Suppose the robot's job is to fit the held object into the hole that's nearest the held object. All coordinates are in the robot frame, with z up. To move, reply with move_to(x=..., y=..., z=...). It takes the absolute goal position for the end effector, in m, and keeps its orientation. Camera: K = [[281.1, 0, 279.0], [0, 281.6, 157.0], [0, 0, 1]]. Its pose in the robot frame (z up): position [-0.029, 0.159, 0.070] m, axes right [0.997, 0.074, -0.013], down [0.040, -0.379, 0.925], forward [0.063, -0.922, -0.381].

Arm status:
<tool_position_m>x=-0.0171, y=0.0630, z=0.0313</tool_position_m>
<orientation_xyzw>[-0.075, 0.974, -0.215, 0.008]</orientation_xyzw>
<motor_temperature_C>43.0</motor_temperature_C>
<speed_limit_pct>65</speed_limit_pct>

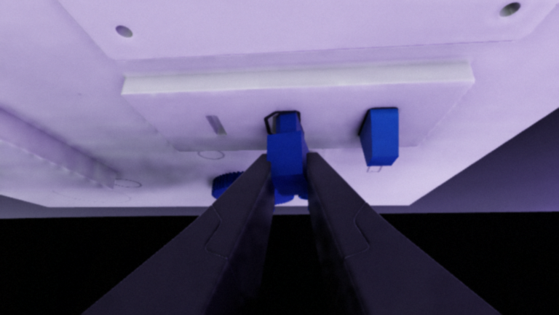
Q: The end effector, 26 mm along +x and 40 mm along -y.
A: move_to(x=0.0089, y=0.0230, z=0.0313)
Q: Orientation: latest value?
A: [-0.075, 0.974, -0.215, 0.008]
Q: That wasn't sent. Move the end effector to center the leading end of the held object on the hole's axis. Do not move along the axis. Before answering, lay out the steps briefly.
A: Now at x=-0.0171, y=0.0630, z=0.0313
Move by x=-0.0026, y=-0.0034, z=0.0000
x: -0.0171 - 0.0026 = -0.0197
y: 0.0630 - 0.0034 = 0.0596
z: 0.0313 + 0.0000 = 0.0313
Answer: move_to(x=-0.0197, y=0.0596, z=0.0313)
